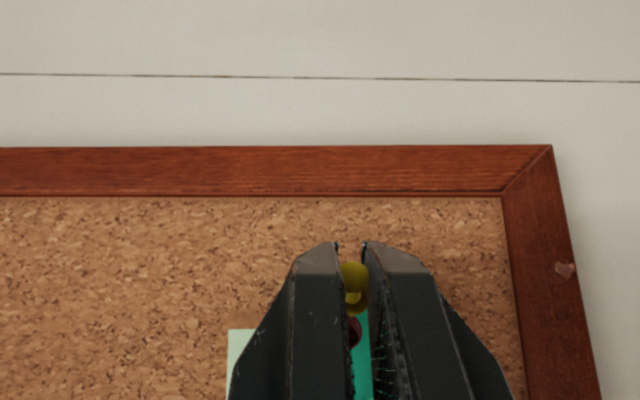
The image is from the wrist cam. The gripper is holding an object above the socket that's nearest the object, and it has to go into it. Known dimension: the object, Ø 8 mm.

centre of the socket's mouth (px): (342, 331)
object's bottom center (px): (351, 317)
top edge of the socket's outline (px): (342, 313)
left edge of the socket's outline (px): (325, 331)
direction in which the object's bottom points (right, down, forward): [0.04, 0.56, 0.83]
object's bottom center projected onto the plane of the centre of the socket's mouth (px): (350, 321)
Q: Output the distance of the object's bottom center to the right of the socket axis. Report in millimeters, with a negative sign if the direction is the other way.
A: 2
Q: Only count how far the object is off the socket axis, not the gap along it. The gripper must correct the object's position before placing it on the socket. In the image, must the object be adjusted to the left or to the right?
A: To the left
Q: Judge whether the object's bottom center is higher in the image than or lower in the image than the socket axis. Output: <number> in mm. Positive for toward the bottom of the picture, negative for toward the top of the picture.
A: -2
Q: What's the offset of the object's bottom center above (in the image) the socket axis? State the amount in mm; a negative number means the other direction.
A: 2
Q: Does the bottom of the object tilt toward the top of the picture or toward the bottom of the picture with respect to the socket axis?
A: down
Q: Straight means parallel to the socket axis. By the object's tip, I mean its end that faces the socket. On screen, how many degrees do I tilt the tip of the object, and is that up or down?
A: 10°, up
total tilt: 10°
